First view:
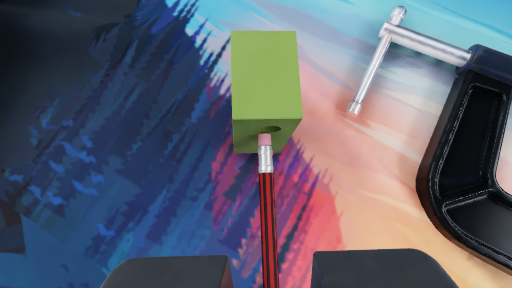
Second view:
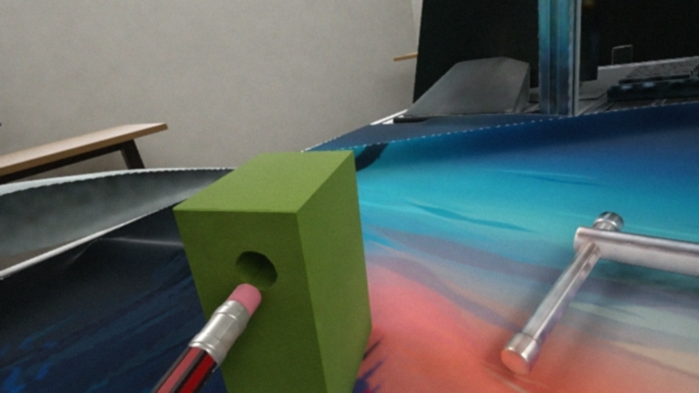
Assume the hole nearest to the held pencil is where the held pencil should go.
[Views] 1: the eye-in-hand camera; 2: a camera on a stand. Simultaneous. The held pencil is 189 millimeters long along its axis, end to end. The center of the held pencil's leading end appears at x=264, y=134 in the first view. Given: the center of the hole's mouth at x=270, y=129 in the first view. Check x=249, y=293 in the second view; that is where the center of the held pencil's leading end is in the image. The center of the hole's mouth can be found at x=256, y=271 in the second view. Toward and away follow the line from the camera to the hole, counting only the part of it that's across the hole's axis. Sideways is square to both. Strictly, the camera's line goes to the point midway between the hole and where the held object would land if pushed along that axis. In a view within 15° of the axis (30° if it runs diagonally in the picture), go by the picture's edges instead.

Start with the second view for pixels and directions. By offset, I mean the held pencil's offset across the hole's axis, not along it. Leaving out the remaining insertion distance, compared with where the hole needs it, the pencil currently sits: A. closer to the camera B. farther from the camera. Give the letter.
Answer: B

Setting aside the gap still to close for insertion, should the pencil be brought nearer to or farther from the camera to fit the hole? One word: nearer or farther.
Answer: nearer
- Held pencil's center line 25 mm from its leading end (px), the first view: x=266, y=178
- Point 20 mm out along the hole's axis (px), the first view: x=272, y=165
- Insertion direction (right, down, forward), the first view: [-0.04, -0.97, 0.25]
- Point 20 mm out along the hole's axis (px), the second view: x=210, y=323
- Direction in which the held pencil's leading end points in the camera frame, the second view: [0.26, -0.43, 0.86]
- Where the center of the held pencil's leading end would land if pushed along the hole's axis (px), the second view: x=251, y=291
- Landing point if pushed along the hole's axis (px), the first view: x=264, y=132
